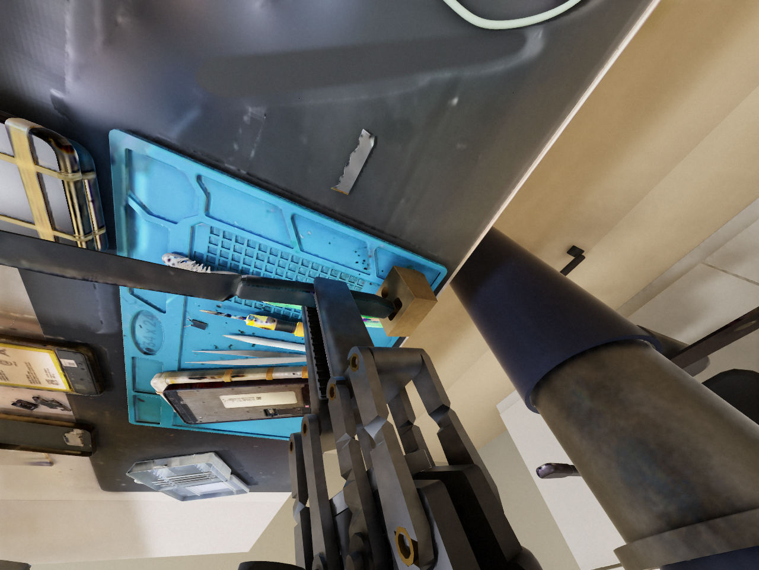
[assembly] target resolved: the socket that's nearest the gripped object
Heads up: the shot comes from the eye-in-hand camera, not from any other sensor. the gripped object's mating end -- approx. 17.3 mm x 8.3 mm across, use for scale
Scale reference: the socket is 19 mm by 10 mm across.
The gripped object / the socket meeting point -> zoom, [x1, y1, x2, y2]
[340, 260, 440, 360]
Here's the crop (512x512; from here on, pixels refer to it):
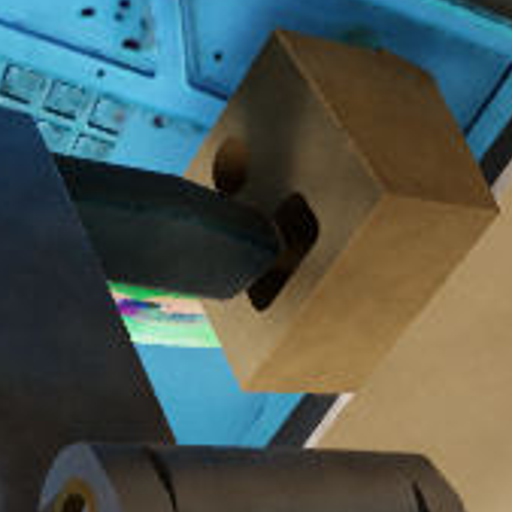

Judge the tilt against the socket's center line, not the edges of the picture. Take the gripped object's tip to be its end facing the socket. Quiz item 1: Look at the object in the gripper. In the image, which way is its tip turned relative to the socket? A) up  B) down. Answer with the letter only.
B

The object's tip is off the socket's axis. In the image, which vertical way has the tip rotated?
Down

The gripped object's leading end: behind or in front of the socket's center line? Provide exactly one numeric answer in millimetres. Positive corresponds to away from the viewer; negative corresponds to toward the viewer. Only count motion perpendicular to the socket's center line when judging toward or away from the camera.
2

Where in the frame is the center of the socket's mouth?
x=277, y=252

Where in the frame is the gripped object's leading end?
x=265, y=252

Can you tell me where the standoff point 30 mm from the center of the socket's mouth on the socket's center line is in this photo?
x=105, y=233

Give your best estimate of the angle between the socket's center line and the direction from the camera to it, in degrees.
51

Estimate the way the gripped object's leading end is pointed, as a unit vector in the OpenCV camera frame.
[0.83, 0.19, 0.53]

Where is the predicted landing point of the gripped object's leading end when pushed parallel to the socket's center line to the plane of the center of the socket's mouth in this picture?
x=269, y=252
